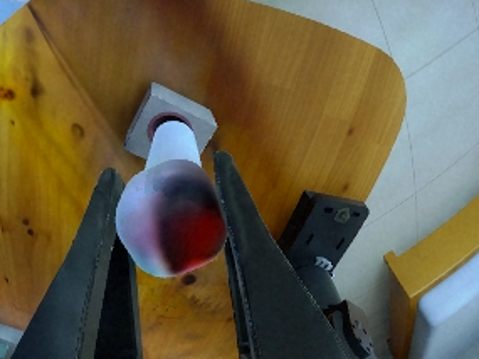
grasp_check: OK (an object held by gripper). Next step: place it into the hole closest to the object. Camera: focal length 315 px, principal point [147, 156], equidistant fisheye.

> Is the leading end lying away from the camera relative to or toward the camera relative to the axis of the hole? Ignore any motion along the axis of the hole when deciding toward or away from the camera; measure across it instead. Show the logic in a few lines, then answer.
Leading end at [174, 140], hole at [170, 132]
Gap along the axis ≈ 25.0 mm
Pushed straight in, it lands at [173, 125]
Its miss has a component of 6.9 px toward the camera
Scale that way ≈ 1.39 px/mm
Offset = 6.9 / 1.39 = 5.0 mm
So: toward
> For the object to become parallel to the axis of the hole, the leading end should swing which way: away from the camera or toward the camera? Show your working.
Leading end at [174, 140]
50 mm back along its center line: [175, 167]
If it were straight, that would be at [178, 184]
The difference has a component of 16.5 px toward the camera
At about 1.95 px/mm, that's 16.5 / 1.95 = 8.5 mm
Its rear end leans asin(8.5 / 50) = 10° that way, so its leading end points away from the camera
So: toward
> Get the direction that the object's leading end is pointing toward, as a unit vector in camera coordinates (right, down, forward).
[0.08, -0.29, 0.96]
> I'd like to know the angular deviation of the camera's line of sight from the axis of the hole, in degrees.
22°
